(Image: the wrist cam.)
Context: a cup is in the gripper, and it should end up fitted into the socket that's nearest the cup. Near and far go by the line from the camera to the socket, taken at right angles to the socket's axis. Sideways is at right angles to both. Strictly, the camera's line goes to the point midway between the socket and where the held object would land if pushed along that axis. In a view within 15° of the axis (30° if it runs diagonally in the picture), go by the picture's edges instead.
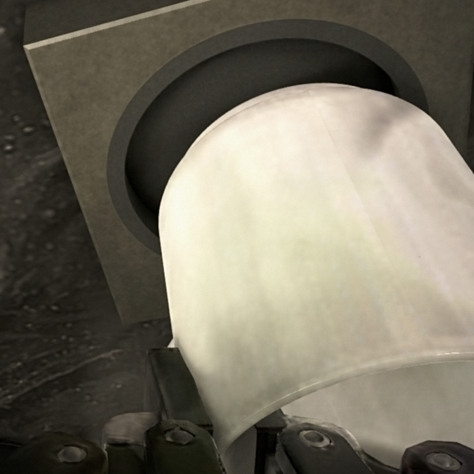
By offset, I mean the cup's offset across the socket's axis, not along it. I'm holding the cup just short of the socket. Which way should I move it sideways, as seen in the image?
Left.
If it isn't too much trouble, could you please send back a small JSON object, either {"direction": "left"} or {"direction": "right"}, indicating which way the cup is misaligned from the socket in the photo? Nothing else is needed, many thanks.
{"direction": "right"}
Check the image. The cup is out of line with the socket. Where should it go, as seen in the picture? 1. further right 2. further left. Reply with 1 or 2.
2
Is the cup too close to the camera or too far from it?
Too far
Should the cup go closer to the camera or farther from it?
Closer
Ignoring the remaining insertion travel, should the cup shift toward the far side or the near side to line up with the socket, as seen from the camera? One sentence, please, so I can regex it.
It should shift toward the near side.
